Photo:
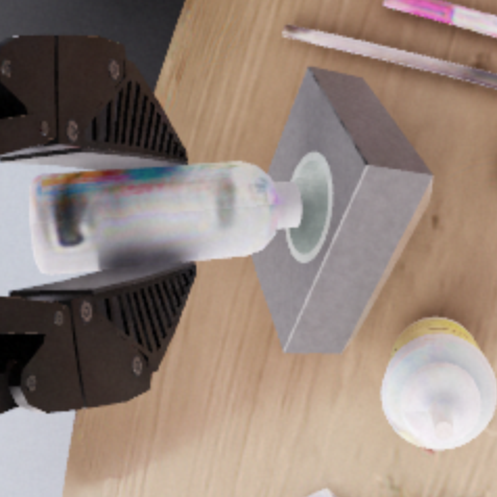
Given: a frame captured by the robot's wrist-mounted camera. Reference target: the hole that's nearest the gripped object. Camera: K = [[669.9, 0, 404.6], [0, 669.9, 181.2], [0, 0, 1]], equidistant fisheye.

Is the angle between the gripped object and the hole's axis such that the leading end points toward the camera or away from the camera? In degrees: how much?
Toward, 4.6°
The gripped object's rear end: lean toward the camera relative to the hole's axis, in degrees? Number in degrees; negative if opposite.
-4.6
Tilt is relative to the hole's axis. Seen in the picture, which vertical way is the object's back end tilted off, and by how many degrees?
Down, 11.0°
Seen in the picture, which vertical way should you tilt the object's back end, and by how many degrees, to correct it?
Up, 11.0°
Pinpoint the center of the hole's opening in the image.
[307, 207]
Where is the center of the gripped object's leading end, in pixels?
[294, 204]
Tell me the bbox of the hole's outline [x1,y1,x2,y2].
[288, 160, 328, 253]
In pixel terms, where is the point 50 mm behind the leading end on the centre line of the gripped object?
[146, 216]
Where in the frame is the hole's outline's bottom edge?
[301, 253]
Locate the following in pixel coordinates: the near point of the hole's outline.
[327, 209]
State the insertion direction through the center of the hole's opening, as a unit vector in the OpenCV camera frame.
[0.83, 0.12, 0.54]
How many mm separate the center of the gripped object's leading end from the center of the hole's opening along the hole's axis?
5.7 mm
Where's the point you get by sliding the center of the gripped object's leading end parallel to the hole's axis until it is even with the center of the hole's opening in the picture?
[309, 205]
